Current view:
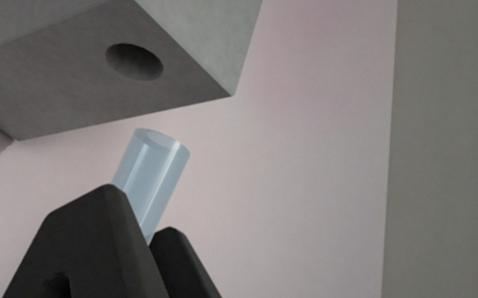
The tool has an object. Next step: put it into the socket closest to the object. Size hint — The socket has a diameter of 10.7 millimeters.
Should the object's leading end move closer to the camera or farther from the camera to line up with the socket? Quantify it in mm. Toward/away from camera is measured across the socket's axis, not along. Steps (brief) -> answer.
Leading end at (163, 140), socket at (134, 62)
Gap along the axis ≈ 13.6 mm
Pushed straight in, it lands at (185, 72)
Its miss has a component of 7.8 px closer to the camera
Scale that way ≈ 3.22 px/mm
Offset = 7.8 / 3.22 = 2.4 mm
Answer: Farther, 2.4 mm

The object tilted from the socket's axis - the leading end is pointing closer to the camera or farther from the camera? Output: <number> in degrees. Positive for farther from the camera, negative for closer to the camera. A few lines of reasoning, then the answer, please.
If it were straight, the object would be seen about 63° from end-on
It's seen about 73° from end-on
Its rear end leans 73 - 63 = 10° farther from the camera, so its leading end points closer to the camera
Answer: -10

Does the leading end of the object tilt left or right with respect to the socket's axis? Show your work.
Leading end at (163, 140)
10 mm back along its center line: (137, 195)
If it were straight, that would be at (145, 194)
The difference has a component of 6.3 px left
At about 6.34 px/mm, that's 6.3 / 6.34 = 1.0 mm
Its rear end leans asin(1.0 / 10) = 6° that way, so its leading end points right
Answer: Right

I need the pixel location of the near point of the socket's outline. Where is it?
(139, 45)

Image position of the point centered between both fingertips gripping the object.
(116, 220)
